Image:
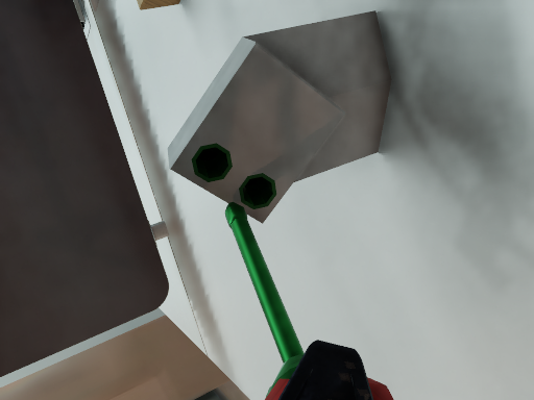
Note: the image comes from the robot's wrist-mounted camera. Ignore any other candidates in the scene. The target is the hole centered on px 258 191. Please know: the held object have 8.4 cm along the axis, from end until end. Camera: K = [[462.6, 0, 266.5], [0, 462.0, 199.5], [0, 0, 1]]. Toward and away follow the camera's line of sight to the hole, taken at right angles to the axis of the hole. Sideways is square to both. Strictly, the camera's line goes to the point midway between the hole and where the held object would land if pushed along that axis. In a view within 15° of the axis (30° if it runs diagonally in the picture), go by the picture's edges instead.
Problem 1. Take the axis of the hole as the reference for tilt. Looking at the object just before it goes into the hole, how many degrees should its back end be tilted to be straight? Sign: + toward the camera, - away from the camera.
+22°
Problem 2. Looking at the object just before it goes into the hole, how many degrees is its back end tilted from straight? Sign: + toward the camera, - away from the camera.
-22°
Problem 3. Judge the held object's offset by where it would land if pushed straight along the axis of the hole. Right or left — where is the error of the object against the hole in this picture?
Left
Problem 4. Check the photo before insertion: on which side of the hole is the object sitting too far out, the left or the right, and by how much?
The left, 9.4 mm
